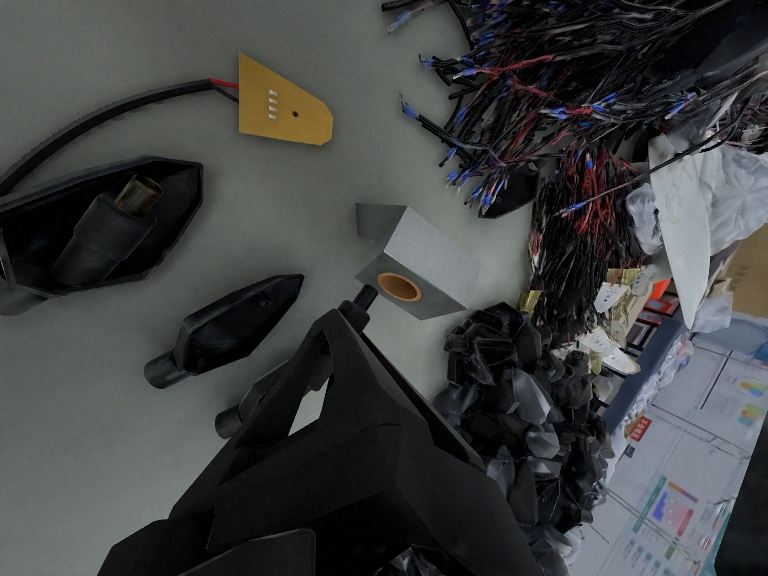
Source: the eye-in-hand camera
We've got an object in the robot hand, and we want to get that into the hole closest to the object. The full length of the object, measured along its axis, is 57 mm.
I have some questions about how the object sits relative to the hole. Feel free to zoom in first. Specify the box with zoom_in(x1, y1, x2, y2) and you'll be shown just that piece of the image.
zoom_in(250, 210, 480, 440)
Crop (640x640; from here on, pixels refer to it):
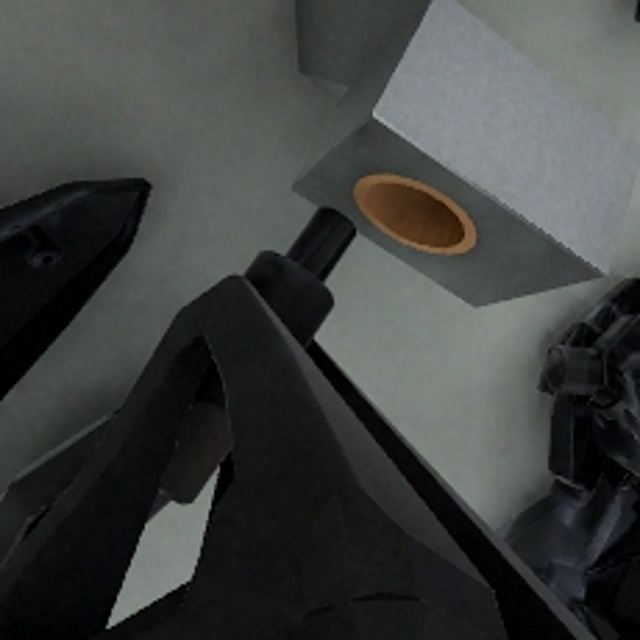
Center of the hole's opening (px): (413, 216)
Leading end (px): (338, 219)
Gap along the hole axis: 5.6 mm
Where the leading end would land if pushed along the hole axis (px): (350, 196)

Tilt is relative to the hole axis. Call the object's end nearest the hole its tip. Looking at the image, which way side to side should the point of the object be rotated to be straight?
Left

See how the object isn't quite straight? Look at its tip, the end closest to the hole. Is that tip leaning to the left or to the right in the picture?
Right

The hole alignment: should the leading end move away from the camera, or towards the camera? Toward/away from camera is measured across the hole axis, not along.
Towards

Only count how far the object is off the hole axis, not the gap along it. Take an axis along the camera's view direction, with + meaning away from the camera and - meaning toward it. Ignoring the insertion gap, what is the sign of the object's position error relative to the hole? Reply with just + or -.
+

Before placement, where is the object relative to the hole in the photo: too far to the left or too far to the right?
It's too far to the left.

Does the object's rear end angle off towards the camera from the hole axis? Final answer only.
No

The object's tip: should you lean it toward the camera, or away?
away
